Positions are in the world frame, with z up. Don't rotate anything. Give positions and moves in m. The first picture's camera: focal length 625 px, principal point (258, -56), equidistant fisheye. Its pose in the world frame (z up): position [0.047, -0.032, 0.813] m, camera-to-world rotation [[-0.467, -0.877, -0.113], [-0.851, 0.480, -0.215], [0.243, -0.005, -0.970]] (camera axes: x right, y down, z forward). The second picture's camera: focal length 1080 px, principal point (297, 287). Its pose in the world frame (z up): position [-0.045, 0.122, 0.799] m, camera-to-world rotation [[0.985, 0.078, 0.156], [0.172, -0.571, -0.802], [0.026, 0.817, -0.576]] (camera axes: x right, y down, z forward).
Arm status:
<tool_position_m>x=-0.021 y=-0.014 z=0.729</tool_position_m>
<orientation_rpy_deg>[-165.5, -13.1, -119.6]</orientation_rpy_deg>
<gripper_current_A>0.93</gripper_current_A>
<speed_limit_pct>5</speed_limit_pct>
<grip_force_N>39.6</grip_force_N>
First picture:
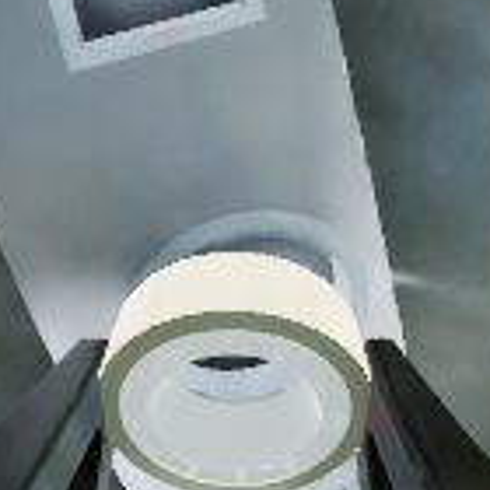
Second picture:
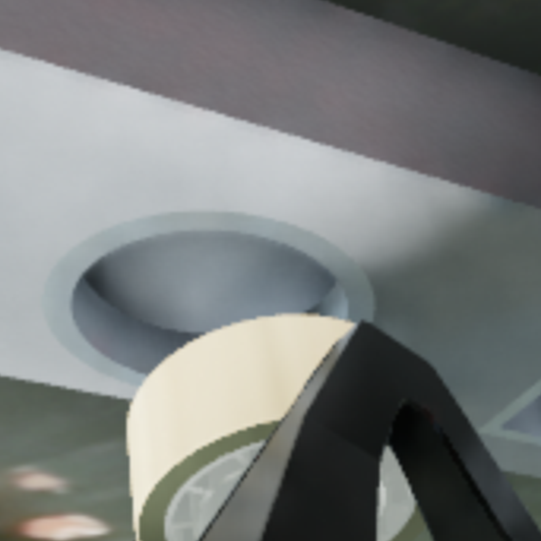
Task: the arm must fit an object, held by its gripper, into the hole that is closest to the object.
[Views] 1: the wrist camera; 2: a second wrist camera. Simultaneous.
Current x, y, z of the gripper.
x=-0.021 y=-0.014 z=0.729
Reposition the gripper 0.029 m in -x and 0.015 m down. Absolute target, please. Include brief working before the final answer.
Now at x=-0.021 y=-0.014 z=0.729
Move by x=-0.029 y=0.000 z=-0.015
x: -0.021 - 0.029 = -0.050
y: -0.014 + 0.000 = -0.014
z: 0.729 - 0.015 = 0.714
Answer: x=-0.050 y=-0.014 z=0.714
